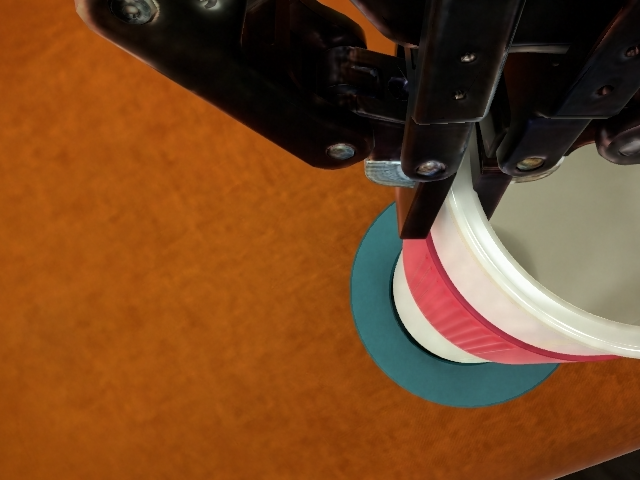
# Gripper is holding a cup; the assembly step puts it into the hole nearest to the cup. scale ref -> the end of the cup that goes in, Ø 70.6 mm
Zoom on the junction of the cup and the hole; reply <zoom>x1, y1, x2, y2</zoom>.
<zoom>270, 80, 640, 450</zoom>
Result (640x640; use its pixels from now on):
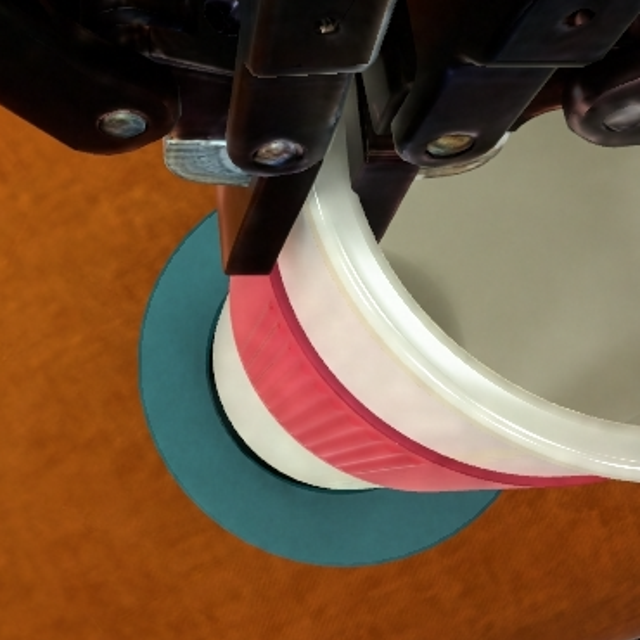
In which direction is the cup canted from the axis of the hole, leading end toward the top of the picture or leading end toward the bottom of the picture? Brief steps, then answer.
Leading end at x=338, y=361
50 mm back along its center line: x=392, y=319
If it were straight, that would be at x=354, y=350
The difference has a component of 30.7 px toward the top of the picture
At about 4.41 px/mm, that's 30.7 / 4.41 = 7.0 mm
Its rear end leans asin(7.0 / 50) = 8° that way, so its leading end points toward the bottom of the picture
So: Down
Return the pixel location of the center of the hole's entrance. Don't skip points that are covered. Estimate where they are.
x=335, y=363
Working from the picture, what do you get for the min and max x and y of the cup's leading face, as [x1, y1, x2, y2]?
[212, 241, 463, 489]
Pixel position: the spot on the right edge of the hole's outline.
x=469, y=362
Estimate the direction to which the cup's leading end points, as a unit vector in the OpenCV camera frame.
[-0.03, 0.27, 0.96]
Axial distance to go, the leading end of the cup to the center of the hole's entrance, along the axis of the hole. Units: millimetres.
Hard to tell from nearly end-on: probably 0 to 31 mm. A side view would help.
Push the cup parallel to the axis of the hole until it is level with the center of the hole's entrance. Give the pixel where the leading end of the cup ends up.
x=336, y=363
